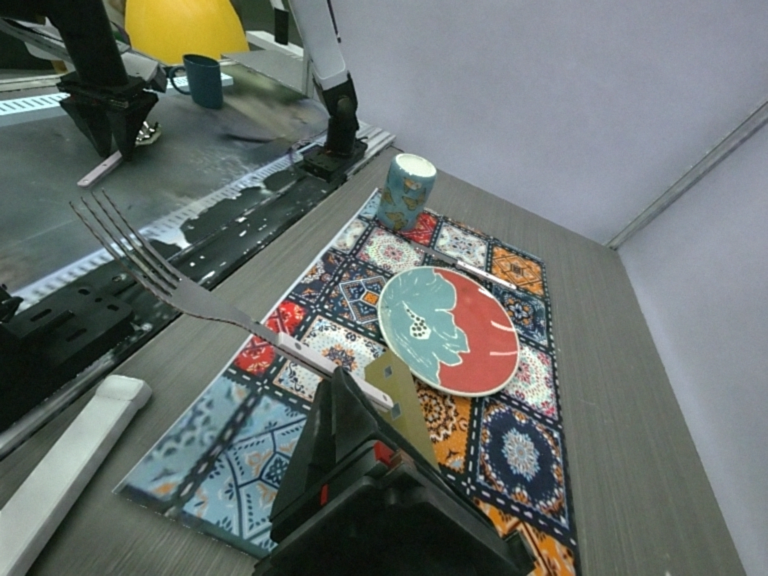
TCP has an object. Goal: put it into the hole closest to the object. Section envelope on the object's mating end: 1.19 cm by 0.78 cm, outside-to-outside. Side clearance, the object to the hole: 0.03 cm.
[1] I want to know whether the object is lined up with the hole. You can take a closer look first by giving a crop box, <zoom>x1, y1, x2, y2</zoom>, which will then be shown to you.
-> <zoom>350, 350, 450, 450</zoom>
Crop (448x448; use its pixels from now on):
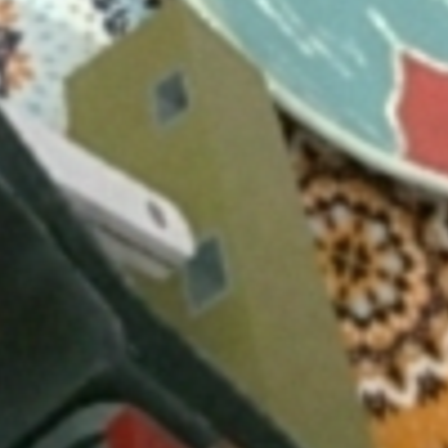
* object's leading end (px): (176, 247)
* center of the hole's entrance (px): (205, 271)
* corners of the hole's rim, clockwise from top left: (183, 255), (216, 233), (228, 287), (193, 310)
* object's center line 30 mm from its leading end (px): (74, 189)
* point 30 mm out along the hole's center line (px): (105, 194)
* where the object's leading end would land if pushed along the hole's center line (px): (222, 283)
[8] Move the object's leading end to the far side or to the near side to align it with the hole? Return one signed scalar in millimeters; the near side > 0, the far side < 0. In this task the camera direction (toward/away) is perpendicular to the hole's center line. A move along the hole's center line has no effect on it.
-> -5.7
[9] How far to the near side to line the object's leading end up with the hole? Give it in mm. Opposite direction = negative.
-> -5.7
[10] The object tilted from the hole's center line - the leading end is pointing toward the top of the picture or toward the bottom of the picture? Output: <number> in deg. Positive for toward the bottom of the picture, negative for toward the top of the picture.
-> -5
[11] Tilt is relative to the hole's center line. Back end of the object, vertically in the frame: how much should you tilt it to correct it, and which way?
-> 5°, up
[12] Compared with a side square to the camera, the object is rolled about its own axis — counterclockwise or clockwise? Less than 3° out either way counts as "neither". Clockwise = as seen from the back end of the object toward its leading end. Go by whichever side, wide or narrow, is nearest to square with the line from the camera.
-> clockwise
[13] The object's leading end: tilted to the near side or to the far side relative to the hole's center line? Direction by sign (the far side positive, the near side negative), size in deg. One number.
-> 8
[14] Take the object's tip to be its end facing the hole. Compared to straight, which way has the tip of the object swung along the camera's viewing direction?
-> Away from the camera
